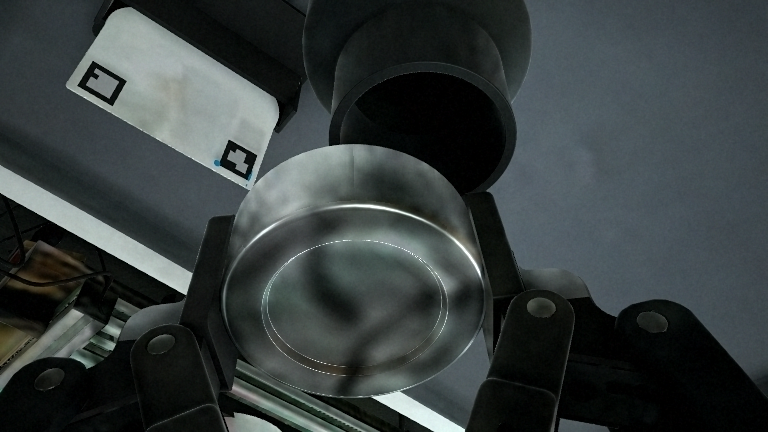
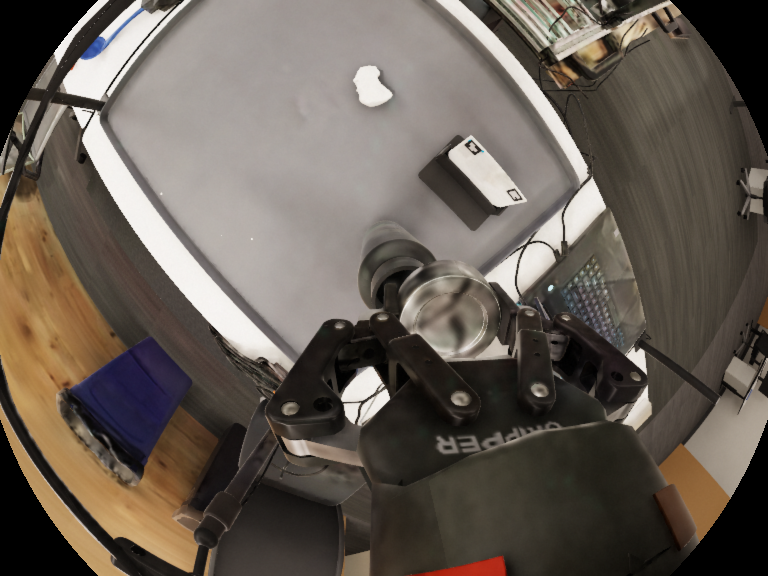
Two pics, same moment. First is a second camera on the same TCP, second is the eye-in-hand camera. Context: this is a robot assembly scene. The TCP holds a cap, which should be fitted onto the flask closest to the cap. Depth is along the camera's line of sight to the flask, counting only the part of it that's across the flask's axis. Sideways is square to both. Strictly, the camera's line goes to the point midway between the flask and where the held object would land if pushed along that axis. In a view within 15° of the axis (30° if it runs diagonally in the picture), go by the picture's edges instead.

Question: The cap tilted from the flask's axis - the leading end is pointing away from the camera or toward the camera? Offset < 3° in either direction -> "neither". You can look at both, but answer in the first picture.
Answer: away

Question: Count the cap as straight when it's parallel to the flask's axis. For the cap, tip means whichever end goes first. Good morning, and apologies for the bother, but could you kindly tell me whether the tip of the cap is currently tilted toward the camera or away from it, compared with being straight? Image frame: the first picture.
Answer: Away

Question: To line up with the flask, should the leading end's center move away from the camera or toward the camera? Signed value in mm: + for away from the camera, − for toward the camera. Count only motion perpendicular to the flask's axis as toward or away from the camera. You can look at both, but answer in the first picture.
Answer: -8.8

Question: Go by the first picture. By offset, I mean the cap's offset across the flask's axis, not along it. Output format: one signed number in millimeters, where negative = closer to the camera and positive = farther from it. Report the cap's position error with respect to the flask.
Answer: 8.8

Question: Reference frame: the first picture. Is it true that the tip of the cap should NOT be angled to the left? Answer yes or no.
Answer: yes

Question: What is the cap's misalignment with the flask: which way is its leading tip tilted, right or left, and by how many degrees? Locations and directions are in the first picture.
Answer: Left, 3 degrees
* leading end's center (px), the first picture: (353, 247)
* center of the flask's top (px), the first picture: (422, 144)
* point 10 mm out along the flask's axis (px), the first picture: (423, 168)
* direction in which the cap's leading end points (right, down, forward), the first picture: [-0.05, -0.58, 0.81]
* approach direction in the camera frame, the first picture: [0.01, -0.69, 0.73]
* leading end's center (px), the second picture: (443, 305)
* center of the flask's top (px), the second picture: (407, 300)
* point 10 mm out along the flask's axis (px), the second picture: (409, 306)
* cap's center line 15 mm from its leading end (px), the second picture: (448, 318)
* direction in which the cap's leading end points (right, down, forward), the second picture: [0.01, -0.43, 0.90]
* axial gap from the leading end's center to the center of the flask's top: 28.9 mm
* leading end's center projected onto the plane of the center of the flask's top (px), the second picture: (433, 289)
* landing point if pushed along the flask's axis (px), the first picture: (358, 170)

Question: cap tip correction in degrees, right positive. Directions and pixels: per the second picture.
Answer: -7

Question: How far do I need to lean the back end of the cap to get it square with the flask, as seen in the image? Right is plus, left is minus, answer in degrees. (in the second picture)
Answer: 7°
